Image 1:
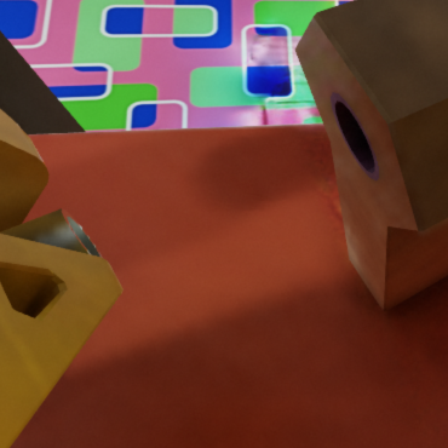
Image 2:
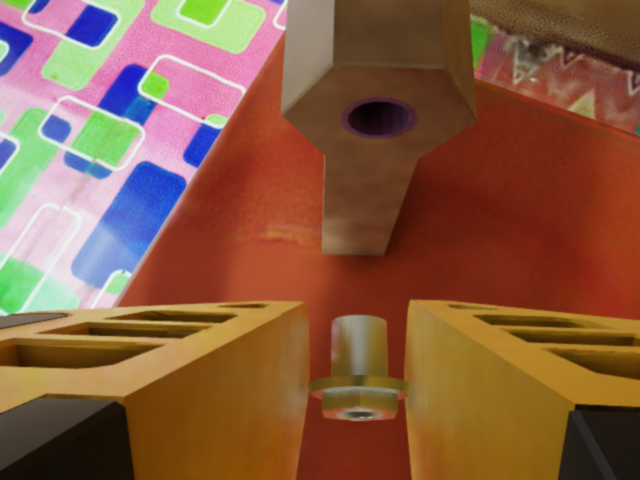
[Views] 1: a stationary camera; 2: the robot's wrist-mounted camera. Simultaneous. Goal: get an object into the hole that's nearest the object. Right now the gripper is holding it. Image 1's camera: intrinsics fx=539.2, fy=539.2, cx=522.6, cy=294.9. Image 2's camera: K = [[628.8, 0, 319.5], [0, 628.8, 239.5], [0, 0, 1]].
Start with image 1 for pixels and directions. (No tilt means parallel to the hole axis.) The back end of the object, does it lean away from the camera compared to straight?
No
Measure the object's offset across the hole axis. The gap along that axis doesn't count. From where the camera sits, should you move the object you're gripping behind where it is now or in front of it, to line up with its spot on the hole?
In front
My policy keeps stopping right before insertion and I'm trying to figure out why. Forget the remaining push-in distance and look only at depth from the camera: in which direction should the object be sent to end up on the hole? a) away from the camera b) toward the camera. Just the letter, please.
b
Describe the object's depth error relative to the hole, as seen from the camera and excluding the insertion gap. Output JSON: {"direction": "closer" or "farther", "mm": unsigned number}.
{"direction": "farther", "mm": 3.0}
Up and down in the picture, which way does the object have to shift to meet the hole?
Down
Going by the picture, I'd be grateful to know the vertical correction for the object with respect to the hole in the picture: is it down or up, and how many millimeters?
Down, 1.4 mm
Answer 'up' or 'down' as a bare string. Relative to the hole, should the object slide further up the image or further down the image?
down
